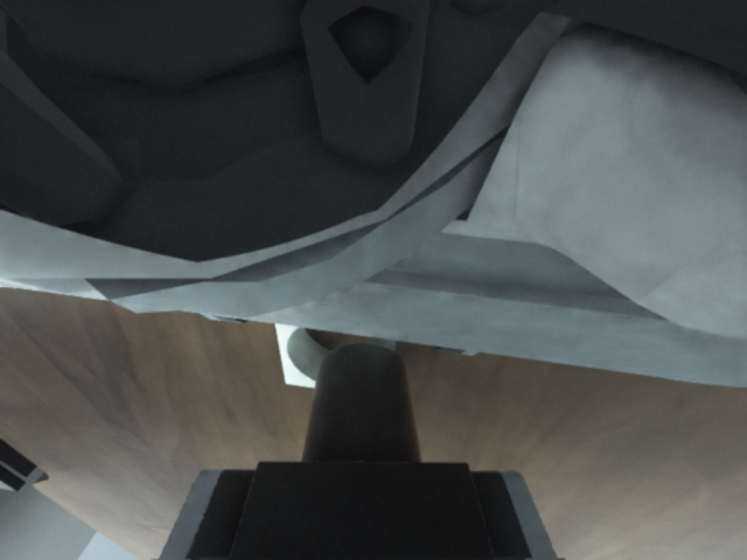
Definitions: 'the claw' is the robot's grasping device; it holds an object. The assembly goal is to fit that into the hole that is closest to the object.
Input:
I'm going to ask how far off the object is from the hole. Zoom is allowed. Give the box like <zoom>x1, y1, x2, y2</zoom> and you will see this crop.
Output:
<zoom>260, 220, 600, 560</zoom>
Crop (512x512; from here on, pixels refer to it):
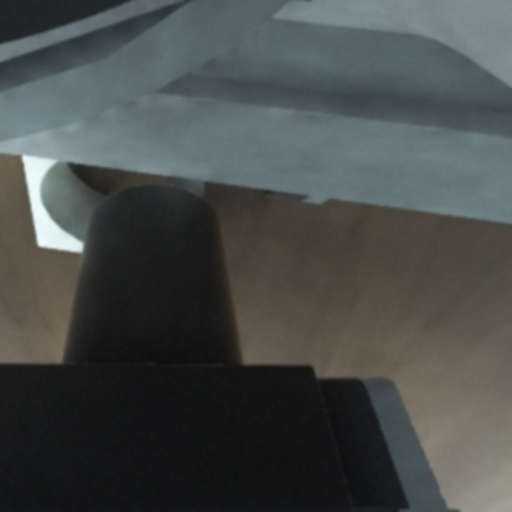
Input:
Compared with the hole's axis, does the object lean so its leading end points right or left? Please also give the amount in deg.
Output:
left, 7 degrees
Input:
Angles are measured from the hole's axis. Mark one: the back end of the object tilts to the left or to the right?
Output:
right
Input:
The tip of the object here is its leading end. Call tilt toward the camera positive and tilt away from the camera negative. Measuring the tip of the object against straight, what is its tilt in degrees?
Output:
-9°
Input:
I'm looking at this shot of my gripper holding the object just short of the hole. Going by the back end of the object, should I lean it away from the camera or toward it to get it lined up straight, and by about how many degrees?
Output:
Away from the camera, 9°
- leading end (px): (154, 235)
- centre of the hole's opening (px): (113, 207)
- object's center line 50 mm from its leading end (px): (152, 457)
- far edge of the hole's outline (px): (104, 250)
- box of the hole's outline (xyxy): [40, 152, 186, 253]
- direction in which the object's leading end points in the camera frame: [-0.02, -0.49, 0.87]
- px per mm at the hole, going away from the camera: 2.3
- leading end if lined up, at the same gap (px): (107, 226)
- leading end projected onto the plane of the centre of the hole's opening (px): (158, 216)
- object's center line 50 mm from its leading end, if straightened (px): (109, 468)
